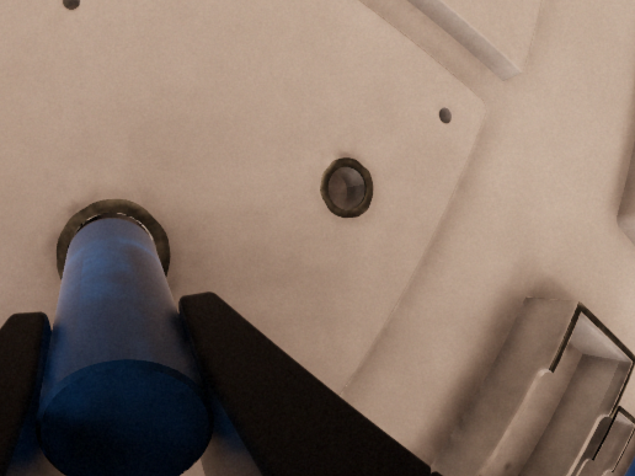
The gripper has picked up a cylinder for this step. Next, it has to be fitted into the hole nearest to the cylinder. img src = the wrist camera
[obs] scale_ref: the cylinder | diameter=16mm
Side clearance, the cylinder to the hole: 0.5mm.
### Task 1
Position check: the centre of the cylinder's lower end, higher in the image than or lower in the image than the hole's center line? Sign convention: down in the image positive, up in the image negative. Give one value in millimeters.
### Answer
0
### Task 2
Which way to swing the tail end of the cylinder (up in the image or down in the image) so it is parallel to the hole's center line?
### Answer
up
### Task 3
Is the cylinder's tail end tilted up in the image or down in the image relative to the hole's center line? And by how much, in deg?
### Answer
down, 15 deg
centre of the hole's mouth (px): (111, 257)
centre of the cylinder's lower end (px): (111, 260)
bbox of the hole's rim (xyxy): [66, 212, 157, 301]
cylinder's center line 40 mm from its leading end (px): (121, 383)
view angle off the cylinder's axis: 19 deg
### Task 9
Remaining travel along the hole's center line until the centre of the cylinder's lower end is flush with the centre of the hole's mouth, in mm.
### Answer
Can't tell exactly from nearly end-on: probably 4 to 15 mm. A side view would help.
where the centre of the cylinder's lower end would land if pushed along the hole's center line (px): (112, 257)
